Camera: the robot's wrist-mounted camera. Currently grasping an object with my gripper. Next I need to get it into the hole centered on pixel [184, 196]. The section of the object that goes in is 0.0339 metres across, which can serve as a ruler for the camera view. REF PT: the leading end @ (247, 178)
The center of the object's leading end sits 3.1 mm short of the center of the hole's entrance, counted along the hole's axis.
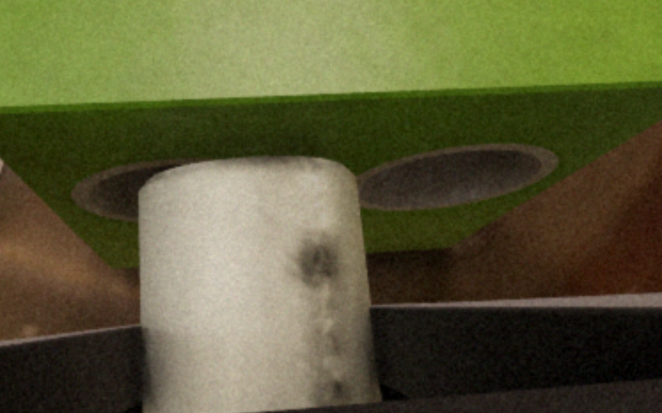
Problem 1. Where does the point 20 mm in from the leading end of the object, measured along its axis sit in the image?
(256, 309)
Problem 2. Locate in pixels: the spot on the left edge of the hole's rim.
(89, 201)
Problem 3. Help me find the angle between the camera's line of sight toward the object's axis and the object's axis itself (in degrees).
79
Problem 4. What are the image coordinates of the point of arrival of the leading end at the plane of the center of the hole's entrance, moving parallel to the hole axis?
(246, 159)
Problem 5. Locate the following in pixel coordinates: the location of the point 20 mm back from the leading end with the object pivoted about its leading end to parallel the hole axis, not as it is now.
(255, 308)
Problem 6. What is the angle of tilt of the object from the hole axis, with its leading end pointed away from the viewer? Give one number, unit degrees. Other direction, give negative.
-8
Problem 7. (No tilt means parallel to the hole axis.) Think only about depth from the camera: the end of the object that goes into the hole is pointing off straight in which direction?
Toward the camera
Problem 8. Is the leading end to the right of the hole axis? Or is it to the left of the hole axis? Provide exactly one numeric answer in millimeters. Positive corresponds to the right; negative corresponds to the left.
11
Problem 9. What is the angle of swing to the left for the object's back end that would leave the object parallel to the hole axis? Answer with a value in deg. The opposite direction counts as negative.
1
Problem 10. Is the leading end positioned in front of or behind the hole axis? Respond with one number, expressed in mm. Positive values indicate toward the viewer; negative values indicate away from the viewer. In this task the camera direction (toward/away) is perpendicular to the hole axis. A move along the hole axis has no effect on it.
18
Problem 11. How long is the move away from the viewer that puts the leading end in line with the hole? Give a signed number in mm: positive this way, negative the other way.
18
